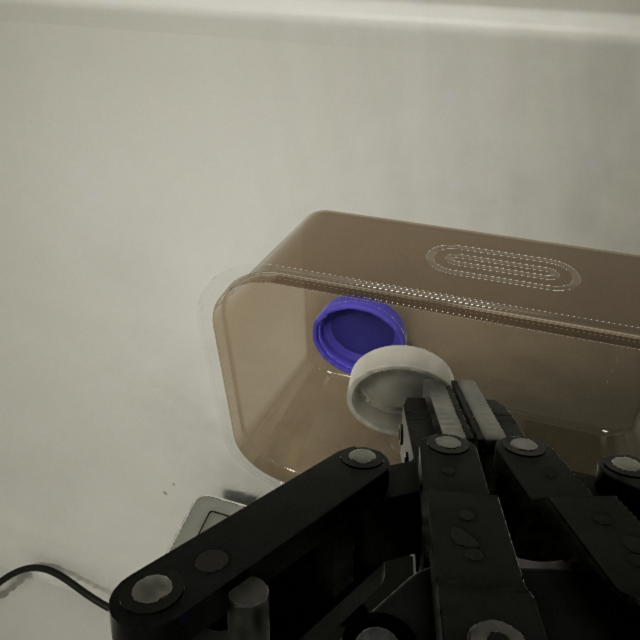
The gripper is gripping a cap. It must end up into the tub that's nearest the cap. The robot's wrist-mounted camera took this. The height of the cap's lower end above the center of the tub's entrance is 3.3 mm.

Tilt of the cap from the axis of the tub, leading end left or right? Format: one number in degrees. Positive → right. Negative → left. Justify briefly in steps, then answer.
Leading end at (401, 380)
10 mm back along its center line: (400, 407)
If it were straight, that would be at (394, 405)
The difference has a component of 5.9 px right
At about 3.57 px/mm, that's 5.9 / 3.57 = 1.7 mm
Its rear end leans asin(1.7 / 10) = 10° that way, so its leading end points left
Answer: -10
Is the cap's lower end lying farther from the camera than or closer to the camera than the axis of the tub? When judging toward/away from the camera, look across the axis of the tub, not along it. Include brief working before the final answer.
Leading end at (401, 380), tub at (452, 441)
Gap along the axis ≈ 3.3 mm
Pushed straight in, it lands at (403, 373)
Its miss has a component of 55.0 px closer to the camera
Scale that way ≈ 2.12 px/mm
Offset = 55.0 / 2.12 = 25.9 mm
Answer: closer
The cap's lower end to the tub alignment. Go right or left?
right
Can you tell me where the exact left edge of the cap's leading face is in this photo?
(350, 375)
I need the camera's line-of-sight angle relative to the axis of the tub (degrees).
51
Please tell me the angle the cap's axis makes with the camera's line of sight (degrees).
48
